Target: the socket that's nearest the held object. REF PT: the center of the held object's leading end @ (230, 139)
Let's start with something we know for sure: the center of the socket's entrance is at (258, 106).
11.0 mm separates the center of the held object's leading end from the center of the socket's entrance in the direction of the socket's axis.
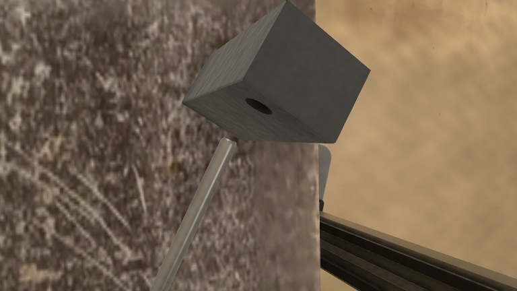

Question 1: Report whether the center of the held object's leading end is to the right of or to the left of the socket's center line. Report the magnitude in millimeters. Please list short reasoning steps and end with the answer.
Leading end at (230, 139), socket at (258, 106)
Gap along the axis ≈ 11.0 mm
Pushed straight in, it lands at (249, 104)
Its miss has a component of 9.0 px to the left
Scale that way ≈ 3.72 px/mm
Offset = 9.0 / 3.72 = 2.4 mm
Final answer: Left, 2.4 mm

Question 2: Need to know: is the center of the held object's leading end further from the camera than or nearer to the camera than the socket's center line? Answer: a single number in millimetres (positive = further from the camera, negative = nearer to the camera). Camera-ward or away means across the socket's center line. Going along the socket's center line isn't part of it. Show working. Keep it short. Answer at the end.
Leading end at (230, 139), socket at (258, 106)
Gap along the axis ≈ 11.0 mm
Pushed straight in, it lands at (249, 104)
Its miss has a component of 2.8 px further from the camera
Scale that way ≈ 1.0 px/mm
Offset = 2.8 / 1.0 = 2.8 mm
Final answer: 2.8

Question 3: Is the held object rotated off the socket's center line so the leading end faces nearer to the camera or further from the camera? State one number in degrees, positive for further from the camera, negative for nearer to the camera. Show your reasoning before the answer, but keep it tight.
If it were straight, the held object would be seen about 81° from end-on
It's seen about 94° from end-on
Its rear end leans 94 - 81 = 13° further from the camera, so its leading end points nearer to the camera
Final answer: -13

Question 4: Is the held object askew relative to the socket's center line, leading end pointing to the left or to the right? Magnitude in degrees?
Left, 3 degrees

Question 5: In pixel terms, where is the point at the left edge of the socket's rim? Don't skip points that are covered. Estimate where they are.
(245, 98)

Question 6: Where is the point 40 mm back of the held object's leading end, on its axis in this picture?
(167, 272)

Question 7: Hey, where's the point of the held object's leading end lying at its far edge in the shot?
(230, 139)

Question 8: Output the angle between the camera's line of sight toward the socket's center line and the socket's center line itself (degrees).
74 degrees

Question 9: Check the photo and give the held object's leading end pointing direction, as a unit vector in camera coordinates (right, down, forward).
[0.43, -0.90, -0.05]
